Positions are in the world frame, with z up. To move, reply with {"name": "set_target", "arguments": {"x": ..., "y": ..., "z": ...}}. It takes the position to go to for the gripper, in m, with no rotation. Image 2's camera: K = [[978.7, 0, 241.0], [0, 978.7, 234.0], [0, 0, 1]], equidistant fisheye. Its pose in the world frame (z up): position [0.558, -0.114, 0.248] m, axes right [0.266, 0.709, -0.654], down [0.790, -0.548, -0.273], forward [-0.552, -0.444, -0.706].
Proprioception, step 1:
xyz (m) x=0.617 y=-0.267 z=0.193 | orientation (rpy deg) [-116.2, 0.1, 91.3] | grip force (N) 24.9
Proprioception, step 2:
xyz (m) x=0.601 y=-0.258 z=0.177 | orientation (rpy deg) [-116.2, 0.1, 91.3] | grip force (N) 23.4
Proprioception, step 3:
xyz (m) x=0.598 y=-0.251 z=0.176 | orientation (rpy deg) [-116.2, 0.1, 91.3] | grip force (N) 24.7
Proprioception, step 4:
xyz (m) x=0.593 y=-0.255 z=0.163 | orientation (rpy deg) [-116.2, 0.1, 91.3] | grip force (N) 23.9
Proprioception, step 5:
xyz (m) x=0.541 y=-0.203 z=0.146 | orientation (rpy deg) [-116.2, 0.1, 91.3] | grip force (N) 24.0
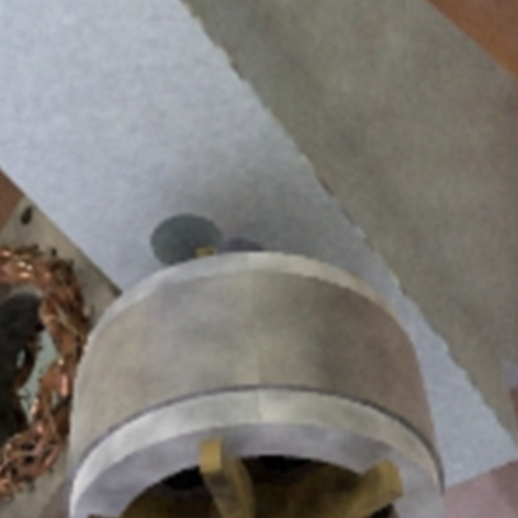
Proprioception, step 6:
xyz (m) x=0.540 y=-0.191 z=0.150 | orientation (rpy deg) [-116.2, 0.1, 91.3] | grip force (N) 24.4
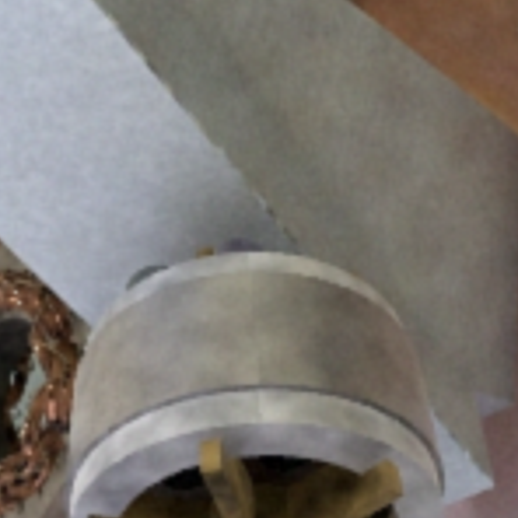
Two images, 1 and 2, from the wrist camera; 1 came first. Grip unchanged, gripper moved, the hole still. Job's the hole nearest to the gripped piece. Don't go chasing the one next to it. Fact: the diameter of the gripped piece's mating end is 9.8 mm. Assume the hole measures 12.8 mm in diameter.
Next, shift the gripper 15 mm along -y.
{"name": "set_target", "arguments": {"x": 0.540, "y": -0.206, "z": 0.150}}
